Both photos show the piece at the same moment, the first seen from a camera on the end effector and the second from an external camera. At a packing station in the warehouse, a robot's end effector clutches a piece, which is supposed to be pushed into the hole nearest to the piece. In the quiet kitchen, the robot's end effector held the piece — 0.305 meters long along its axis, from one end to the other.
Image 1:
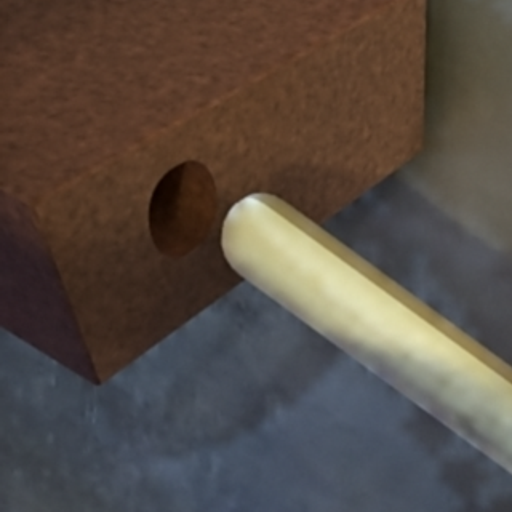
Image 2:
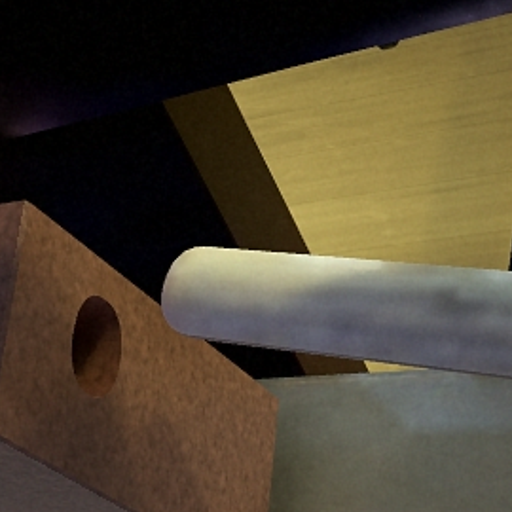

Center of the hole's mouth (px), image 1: [183, 210]
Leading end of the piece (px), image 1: [235, 219]
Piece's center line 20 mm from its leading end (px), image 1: [372, 316]
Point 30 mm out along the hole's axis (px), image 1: [376, 318]
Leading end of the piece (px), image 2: [171, 289]
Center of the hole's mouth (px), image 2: [97, 346]
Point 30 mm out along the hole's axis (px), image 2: [318, 326]
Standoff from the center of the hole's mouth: 11.1 mm
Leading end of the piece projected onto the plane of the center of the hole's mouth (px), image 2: [95, 298]
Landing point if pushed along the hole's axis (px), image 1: [163, 179]
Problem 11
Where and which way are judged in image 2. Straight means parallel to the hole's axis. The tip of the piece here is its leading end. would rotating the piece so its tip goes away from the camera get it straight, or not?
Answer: no
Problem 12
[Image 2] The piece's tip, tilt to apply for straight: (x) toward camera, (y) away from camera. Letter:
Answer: x
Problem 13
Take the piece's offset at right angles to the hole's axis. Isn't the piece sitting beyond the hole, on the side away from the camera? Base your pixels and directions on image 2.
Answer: Yes
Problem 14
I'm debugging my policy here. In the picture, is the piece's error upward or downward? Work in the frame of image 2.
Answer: Upward
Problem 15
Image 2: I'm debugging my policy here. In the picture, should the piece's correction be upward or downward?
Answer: Downward
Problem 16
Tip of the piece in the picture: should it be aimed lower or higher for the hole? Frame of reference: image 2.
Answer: lower
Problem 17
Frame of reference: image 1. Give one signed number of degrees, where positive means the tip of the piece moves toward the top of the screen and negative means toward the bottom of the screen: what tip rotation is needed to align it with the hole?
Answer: -6
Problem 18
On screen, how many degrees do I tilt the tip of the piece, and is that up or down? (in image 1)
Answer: 6°, down
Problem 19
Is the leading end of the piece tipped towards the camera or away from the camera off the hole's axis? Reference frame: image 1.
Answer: Towards
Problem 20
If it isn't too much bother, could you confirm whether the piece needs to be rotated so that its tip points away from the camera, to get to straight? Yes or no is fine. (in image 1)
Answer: Yes
